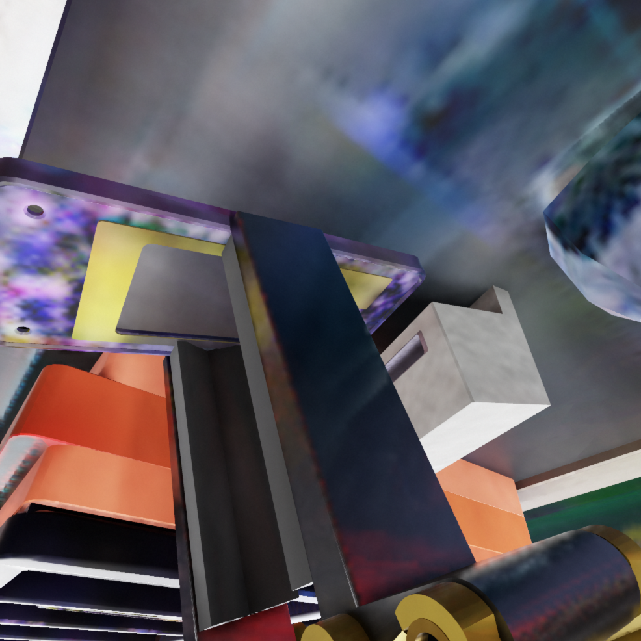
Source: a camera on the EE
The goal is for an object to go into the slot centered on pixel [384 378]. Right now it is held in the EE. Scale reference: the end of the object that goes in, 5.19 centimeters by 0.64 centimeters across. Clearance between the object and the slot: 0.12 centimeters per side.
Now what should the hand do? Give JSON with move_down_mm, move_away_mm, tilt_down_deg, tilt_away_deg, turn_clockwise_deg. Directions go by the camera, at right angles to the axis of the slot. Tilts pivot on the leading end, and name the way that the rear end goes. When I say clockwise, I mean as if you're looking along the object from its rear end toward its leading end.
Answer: {"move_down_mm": 22.4, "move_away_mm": 34.1, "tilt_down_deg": -1, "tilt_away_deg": 5, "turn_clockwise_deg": 0}
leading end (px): (379, 316)
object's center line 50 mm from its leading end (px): (235, 298)
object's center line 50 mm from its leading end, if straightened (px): (230, 295)
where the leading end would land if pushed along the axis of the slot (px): (444, 326)
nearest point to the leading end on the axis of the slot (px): (325, 374)
